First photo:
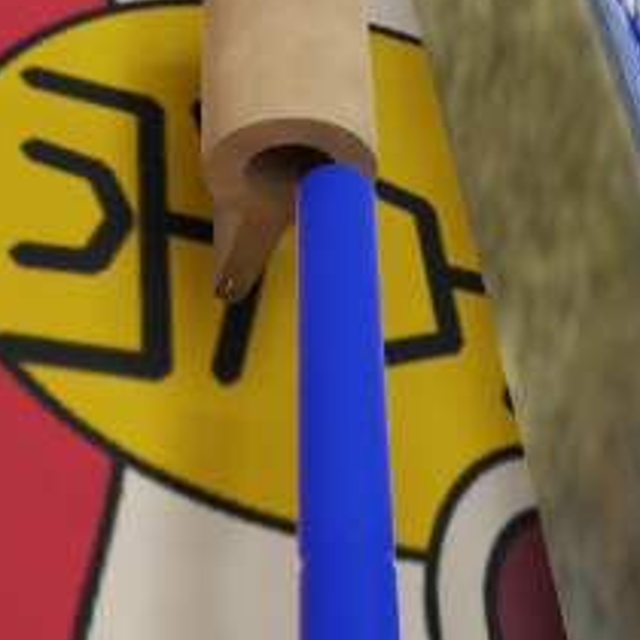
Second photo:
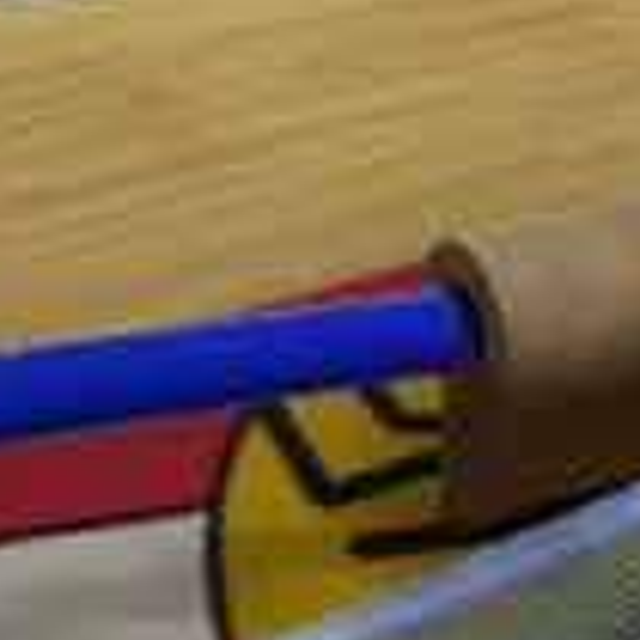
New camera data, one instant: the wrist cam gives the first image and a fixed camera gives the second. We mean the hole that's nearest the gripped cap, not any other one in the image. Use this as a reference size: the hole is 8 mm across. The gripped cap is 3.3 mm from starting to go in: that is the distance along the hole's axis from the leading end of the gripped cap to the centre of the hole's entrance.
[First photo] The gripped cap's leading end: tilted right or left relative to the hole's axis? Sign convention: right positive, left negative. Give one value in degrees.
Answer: 1
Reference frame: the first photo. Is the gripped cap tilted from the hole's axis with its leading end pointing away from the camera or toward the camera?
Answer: away
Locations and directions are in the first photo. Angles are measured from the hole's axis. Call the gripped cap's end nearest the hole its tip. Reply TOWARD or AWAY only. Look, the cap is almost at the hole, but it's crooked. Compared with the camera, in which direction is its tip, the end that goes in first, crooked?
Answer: AWAY
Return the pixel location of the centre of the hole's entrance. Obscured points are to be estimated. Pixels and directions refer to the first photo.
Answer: (291, 173)
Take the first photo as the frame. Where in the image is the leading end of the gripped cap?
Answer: (335, 189)
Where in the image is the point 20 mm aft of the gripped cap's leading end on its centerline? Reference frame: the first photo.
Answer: (341, 391)
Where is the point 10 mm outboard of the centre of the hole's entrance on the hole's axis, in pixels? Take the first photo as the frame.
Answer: (295, 271)
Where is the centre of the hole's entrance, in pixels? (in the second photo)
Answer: (463, 330)
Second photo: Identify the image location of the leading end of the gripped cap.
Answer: (447, 330)
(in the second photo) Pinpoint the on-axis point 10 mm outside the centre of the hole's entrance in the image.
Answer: (352, 359)
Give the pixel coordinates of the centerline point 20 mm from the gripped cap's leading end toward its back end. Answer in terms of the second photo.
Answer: (204, 367)
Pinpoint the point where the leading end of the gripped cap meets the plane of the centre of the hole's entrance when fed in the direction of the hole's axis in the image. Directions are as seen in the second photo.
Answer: (484, 320)
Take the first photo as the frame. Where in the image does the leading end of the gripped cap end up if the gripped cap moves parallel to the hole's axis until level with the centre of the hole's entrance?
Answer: (333, 158)
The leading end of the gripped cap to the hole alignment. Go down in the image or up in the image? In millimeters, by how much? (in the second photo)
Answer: 0.3 mm down
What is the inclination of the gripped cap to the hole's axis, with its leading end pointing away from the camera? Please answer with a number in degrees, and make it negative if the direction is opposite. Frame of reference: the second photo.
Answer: 1
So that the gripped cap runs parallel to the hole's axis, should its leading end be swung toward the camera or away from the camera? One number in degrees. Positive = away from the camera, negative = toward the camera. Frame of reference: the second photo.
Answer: -1
